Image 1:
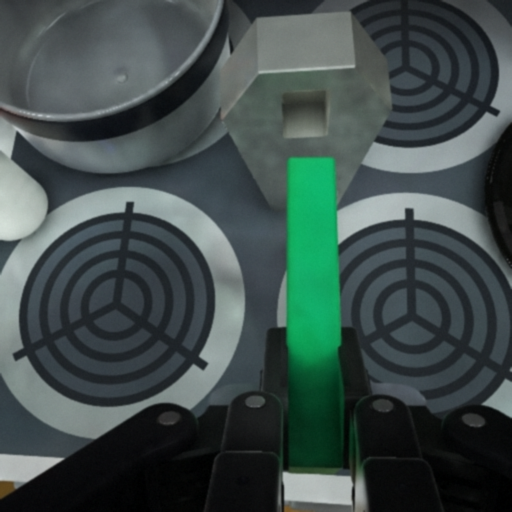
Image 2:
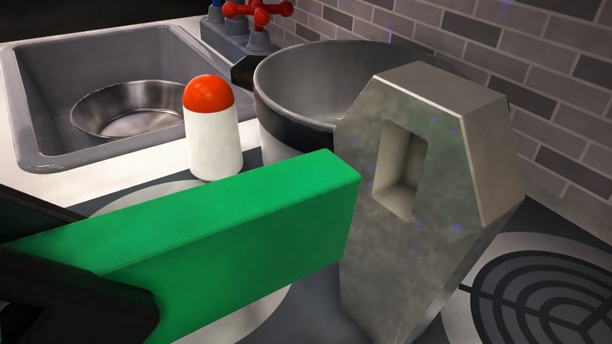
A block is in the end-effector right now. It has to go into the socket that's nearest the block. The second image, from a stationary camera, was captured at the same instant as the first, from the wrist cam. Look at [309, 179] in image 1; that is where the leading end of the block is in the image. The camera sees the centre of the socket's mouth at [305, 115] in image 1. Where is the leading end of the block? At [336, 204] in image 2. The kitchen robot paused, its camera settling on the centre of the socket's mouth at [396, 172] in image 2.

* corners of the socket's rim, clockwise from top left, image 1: [281, 91], [331, 88], [327, 136], [283, 138]
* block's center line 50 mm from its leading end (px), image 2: [146, 279]
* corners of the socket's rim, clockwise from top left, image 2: [384, 117], [429, 141], [408, 224], [371, 196]
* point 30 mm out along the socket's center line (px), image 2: [318, 212]
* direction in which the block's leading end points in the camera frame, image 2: [0.80, -0.26, 0.53]
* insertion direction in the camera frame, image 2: [0.78, -0.35, 0.51]
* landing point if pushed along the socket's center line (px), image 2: [396, 172]
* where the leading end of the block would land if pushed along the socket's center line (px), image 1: [305, 115]
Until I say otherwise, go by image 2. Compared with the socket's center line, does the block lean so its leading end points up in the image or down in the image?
down
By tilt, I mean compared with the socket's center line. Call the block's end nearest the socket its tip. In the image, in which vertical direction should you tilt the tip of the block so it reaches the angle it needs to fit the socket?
Up
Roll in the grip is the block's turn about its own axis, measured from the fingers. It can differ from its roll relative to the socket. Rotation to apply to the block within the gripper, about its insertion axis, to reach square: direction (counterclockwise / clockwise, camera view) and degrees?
counterclockwise, 1.6°
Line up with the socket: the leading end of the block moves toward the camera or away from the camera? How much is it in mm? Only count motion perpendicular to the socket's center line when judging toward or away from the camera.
toward, 0.1 mm
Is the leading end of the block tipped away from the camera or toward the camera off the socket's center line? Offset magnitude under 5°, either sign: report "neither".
neither
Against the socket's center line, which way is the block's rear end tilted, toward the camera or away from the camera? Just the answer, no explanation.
toward
